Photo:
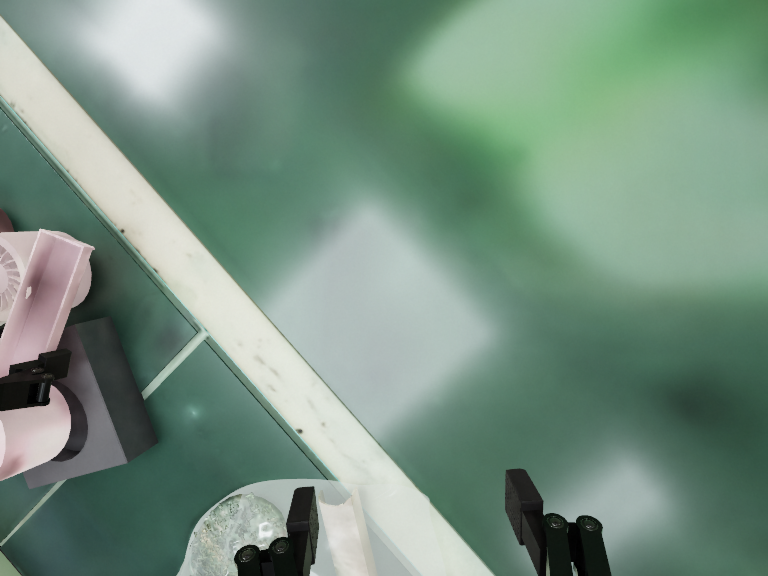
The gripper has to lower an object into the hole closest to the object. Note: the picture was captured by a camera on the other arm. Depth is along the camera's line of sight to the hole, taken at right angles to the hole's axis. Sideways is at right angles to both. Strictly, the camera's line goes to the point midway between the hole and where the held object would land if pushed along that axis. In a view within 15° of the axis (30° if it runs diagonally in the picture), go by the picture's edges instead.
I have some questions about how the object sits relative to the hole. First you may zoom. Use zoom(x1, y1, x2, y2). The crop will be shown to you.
zoom(0, 330, 160, 490)
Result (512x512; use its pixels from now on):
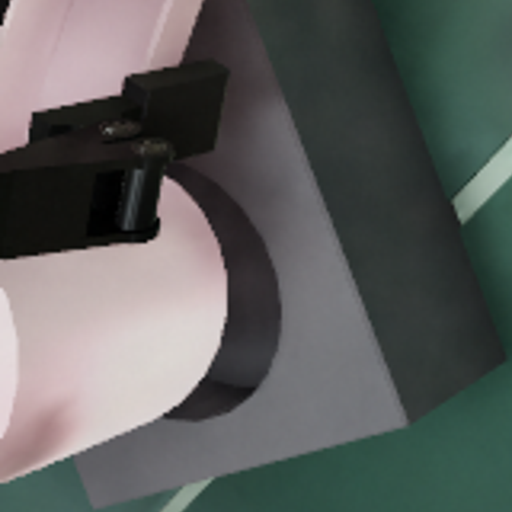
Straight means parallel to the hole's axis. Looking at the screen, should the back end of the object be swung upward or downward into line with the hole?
downward
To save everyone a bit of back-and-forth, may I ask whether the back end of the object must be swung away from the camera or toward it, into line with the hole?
Away
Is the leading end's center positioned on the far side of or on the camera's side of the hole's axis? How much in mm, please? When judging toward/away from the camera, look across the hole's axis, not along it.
4 mm to the far side
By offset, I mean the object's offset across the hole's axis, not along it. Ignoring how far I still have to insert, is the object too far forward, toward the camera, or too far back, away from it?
It's too far back.
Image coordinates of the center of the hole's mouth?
[163, 289]
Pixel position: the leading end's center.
[106, 293]
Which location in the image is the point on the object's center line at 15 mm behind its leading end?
[42, 312]
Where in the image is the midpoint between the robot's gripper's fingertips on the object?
[138, 69]
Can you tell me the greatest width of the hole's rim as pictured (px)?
279
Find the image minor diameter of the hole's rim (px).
218
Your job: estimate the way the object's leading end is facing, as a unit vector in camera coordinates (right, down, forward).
[0.13, 0.03, 0.99]
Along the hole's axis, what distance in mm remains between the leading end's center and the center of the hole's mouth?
8 mm
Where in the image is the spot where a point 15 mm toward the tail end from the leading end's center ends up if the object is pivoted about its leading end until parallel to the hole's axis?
[38, 322]
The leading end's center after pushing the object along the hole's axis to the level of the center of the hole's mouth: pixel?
[141, 277]
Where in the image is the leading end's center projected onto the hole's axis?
[128, 305]
